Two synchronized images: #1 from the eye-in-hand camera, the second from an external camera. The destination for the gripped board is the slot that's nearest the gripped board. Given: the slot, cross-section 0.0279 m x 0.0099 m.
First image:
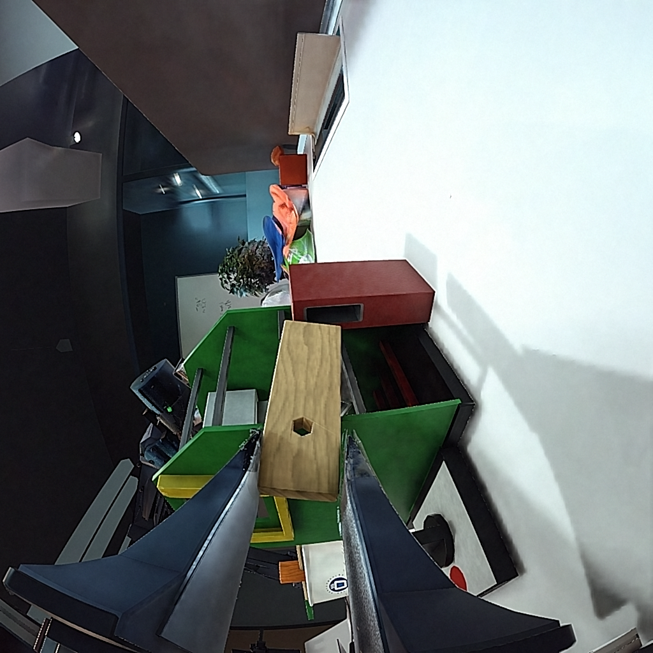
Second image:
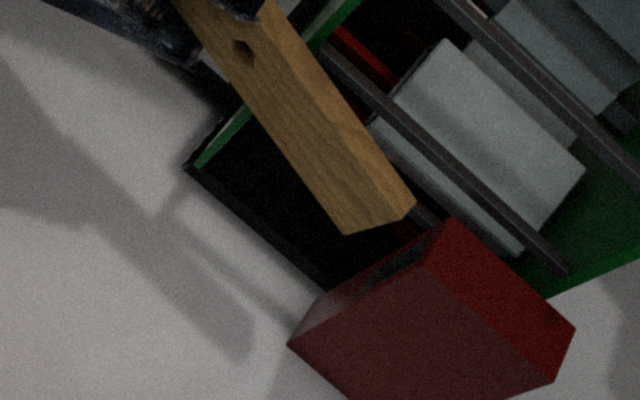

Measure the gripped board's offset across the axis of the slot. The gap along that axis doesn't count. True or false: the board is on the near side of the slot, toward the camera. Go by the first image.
True

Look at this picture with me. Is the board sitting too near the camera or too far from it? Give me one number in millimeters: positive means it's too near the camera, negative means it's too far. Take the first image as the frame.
+4.1 mm

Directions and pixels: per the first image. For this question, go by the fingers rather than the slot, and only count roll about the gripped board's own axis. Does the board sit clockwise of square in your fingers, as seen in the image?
Yes

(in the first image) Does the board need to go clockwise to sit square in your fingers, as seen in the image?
No

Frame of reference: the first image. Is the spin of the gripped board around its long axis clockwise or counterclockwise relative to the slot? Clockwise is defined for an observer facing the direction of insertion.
Clockwise

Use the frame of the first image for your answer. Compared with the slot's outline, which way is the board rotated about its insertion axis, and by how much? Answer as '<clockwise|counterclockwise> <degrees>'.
clockwise 6.1

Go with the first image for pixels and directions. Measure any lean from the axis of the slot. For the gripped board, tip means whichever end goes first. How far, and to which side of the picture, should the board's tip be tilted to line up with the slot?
11.3° to the left

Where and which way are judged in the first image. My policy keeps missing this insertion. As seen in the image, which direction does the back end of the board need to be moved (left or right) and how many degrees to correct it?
Right, 11.3 degrees

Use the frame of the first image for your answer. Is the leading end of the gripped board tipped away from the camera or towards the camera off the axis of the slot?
Towards

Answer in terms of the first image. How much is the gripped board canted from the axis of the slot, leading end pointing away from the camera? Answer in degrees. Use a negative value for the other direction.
-4.5

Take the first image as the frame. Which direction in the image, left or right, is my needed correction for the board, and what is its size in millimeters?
Right, 11.9 mm

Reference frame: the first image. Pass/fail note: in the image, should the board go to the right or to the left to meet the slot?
To the right
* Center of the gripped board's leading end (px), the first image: (312, 328)
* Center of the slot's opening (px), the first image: (333, 314)
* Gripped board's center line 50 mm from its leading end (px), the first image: (303, 418)
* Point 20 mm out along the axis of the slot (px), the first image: (340, 336)
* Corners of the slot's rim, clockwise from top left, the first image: (306, 308), (360, 304), (359, 320), (306, 324)
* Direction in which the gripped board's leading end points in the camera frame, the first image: [0.03, -0.64, 0.77]
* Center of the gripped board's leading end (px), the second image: (380, 219)
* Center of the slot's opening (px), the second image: (394, 265)
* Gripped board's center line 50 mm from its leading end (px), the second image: (267, 65)
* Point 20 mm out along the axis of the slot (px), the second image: (341, 217)
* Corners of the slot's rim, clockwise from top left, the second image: (374, 269), (430, 235), (415, 260), (360, 293)
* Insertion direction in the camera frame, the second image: [0.74, 0.66, 0.14]
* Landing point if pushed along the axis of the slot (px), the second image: (417, 253)
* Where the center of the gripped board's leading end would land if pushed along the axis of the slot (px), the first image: (309, 313)
